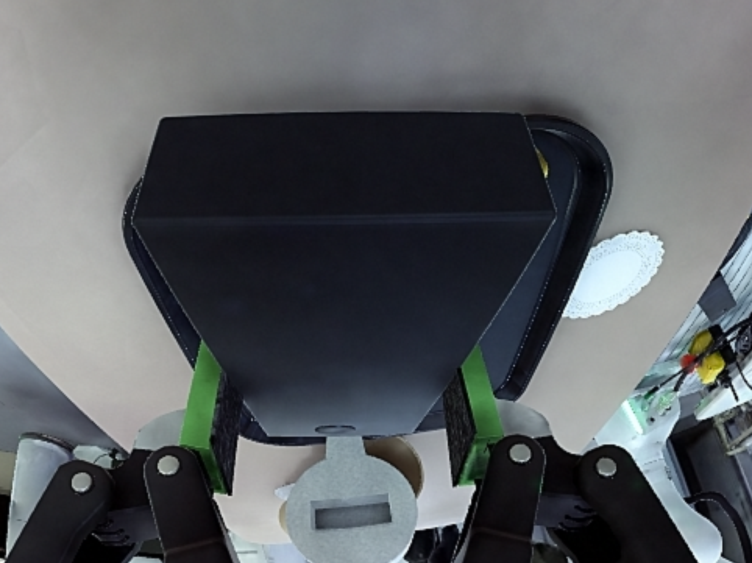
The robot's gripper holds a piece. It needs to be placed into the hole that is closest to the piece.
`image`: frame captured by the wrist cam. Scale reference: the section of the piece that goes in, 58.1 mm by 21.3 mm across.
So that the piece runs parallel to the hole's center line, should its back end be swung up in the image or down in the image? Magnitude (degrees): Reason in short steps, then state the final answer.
Leading end at (339, 412)
50 mm back along its center line: (339, 377)
If it were straight, that would be at (326, 350)
The difference has a component of 26.3 px down in the image
At about 2.7 px/mm, that's 26.3 / 2.7 = 9.7 mm
Its back end leans asin(9.7 / 50) = 11° that way, so its leading end points up in the image
So: Up, 11 degrees

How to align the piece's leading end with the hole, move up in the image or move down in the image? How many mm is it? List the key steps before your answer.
Leading end at (339, 412), hole at (350, 512)
Gap along the axis ≈ 207.7 mm
Pushed straight in, it lands at (361, 517)
Its miss has a component of 5.1 px down in the image
Scale that way ≈ 1.21 px/mm
Offset = 5.1 / 1.21 = 4.2 mm
So: Up, 4.2 mm

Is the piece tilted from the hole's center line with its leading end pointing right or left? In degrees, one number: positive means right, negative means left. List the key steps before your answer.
Leading end at (339, 412)
50 mm back along its center line: (339, 377)
If it were straight, that would be at (326, 350)
The difference has a component of 12.6 px right
At about 3.15 px/mm, that's 12.6 / 3.15 = 4.0 mm
Its back end leans asin(4.0 / 50) = 5° that way, so its leading end points left
So: -5

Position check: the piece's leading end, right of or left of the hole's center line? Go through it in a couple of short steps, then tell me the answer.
Leading end at (339, 412), hole at (350, 512)
Gap along the axis ≈ 207.7 mm
Pushed straight in, it lands at (361, 517)
Its miss has a component of 10.9 px right
Scale that way ≈ 1.32 px/mm
Offset = 10.9 / 1.32 = 8.3 mm
So: Right

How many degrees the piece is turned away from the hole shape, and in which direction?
4° clockwise

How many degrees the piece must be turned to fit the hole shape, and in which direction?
4° counterclockwise
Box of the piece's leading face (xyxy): [267, 386, 412, 436]
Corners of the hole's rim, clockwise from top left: (309, 500), (389, 493), (393, 523), (311, 530)
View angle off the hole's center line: 13 degrees
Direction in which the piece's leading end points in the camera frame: [0.00, 0.61, 0.79]
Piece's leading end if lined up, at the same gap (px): (319, 403)
